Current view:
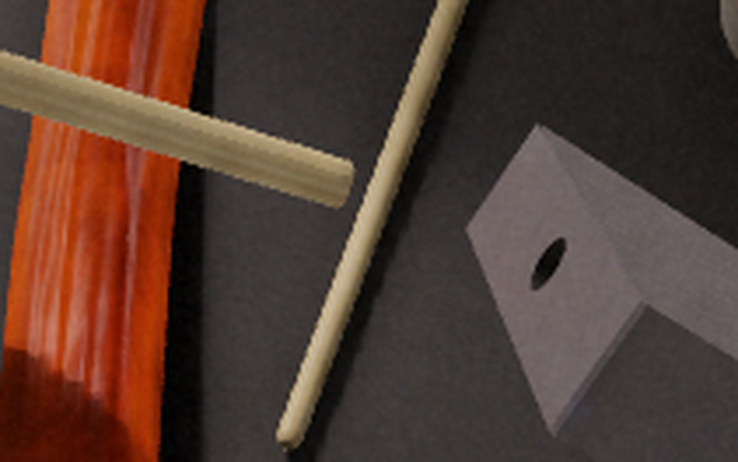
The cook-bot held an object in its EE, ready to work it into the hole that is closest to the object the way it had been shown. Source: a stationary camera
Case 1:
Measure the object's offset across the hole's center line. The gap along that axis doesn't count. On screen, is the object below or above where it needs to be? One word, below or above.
below

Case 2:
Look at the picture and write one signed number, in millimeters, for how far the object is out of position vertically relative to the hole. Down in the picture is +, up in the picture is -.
+3.5 mm

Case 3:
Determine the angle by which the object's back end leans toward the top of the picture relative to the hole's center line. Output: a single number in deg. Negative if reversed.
-13.4

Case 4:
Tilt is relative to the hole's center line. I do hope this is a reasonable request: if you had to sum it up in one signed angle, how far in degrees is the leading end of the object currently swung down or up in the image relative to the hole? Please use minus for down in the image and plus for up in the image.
+13.4°

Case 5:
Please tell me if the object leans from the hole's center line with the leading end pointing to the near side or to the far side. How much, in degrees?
Near side, 5.5°
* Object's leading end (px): [348, 186]
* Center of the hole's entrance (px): [547, 264]
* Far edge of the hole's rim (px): [539, 259]
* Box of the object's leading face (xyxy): [341, 162, 356, 210]
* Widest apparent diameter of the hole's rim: 62 px
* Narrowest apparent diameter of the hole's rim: 20 px
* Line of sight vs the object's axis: 82.7°
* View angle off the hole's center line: 71.1°
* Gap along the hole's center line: 21.5 mm
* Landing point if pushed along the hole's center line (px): [529, 294]
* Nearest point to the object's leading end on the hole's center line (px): [367, 155]
